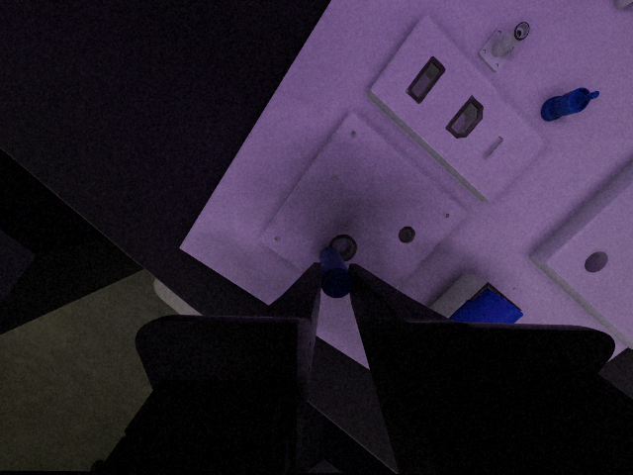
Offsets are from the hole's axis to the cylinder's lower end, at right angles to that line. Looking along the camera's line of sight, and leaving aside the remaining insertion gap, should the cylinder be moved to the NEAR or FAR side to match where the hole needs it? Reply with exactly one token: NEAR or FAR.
NEAR

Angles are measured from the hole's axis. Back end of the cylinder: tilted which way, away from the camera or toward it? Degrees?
Toward the camera, 4°

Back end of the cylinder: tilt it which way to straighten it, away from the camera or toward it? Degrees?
Away from the camera, 4°

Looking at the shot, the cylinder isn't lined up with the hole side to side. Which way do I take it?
Right

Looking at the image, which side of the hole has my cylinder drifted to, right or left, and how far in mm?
Left, 11.4 mm
